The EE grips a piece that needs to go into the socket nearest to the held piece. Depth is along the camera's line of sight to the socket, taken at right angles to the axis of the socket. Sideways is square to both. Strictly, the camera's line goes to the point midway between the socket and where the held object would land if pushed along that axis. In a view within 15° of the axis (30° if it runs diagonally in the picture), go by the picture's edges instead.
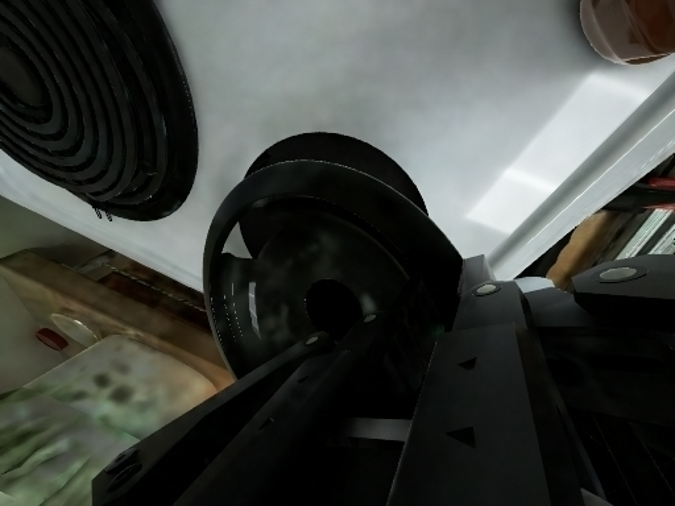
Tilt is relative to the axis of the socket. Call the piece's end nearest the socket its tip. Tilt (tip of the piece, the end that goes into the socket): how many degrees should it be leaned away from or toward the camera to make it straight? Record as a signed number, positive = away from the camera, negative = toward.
-10.2°

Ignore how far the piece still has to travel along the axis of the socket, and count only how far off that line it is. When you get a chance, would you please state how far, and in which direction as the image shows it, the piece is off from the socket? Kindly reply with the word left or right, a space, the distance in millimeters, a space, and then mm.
right 29.4 mm

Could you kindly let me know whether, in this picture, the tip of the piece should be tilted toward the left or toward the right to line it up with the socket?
The tip should be tilted toward the left.

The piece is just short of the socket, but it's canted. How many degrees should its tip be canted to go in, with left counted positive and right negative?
+20.9°

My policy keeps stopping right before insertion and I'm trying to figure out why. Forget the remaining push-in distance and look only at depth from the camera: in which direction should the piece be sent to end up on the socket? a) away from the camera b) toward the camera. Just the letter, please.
b

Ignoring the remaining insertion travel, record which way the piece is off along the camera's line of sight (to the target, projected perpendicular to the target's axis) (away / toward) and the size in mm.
Away, 7.0 mm

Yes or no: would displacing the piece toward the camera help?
Yes
